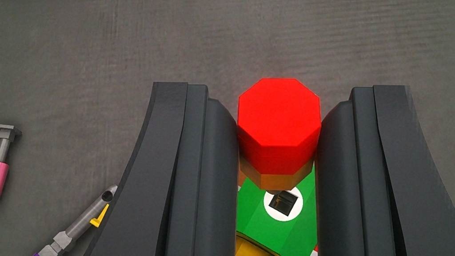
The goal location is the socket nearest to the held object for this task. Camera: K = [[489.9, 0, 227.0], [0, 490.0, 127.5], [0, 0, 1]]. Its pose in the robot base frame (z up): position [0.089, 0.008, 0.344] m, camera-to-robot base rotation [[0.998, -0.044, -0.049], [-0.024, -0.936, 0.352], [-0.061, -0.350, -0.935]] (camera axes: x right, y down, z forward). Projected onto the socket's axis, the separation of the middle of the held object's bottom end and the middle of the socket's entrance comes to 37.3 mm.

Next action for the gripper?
Tilt the held object's upper end 10.7° down in the image, pivoting on its leading end. Move the held object 4.3 mm right and 4.6 mm up in the image. Then slide it straight in.

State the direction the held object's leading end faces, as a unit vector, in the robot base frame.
[-0.01, -0.19, -0.98]

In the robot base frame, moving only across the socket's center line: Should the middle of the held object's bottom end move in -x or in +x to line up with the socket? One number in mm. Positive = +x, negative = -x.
+4.4

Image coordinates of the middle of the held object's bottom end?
(273, 188)

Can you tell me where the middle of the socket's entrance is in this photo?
(283, 201)

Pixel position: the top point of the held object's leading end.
(273, 180)

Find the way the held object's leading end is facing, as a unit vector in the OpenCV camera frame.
[0.05, 0.52, 0.85]

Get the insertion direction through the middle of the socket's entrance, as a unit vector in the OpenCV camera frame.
[0.06, 0.35, 0.93]

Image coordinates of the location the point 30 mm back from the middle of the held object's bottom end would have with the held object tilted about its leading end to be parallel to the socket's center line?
(277, 153)

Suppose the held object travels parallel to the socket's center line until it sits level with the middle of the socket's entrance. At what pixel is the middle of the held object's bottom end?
(270, 215)

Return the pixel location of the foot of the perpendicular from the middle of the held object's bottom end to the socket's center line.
(289, 171)
